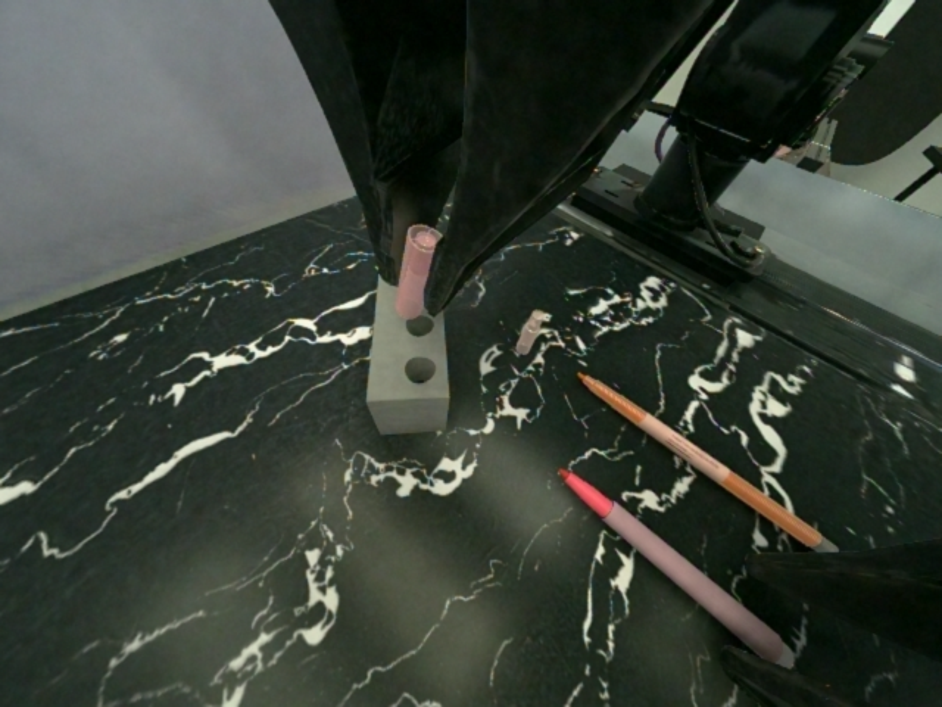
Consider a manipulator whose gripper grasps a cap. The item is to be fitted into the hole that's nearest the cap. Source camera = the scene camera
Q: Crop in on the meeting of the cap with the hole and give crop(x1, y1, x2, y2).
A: crop(280, 180, 470, 370)
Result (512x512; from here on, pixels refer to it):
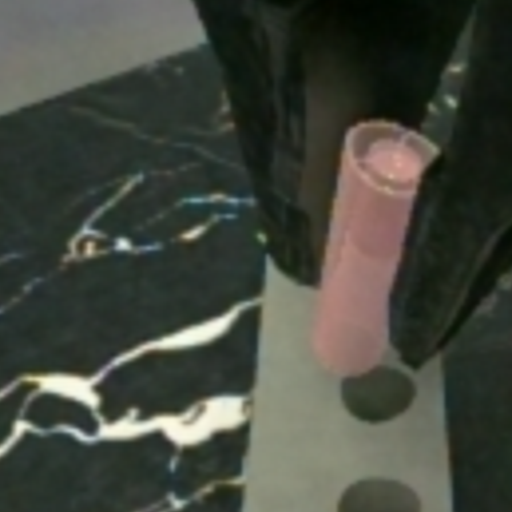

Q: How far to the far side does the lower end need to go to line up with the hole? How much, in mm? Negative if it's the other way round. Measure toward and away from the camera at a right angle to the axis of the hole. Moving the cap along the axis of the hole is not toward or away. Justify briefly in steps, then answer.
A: Lower end at (347, 346), hole at (377, 392)
Gap along the axis ≈ 19.5 mm
Pushed straight in, it lands at (354, 419)
Its miss has a component of 25.8 px to the near side
Scale that way ≈ 4.19 px/mm
Offset = 25.8 / 4.19 = 6.2 mm
Answer: 6.2

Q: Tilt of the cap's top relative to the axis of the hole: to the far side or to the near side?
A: Near side

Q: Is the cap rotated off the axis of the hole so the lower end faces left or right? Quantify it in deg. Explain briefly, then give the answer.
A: Lower end at (347, 346)
30 mm back along its center line: (382, 209)
If it were straight, that would be at (332, 187)
The difference has a component of 49.0 px right
At about 7.79 px/mm, that's 49.0 / 7.79 = 6.3 mm
Its top leans asin(6.3 / 30) = 12° that way, so its lower end points left
Answer: 12° left
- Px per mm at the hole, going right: 5.4
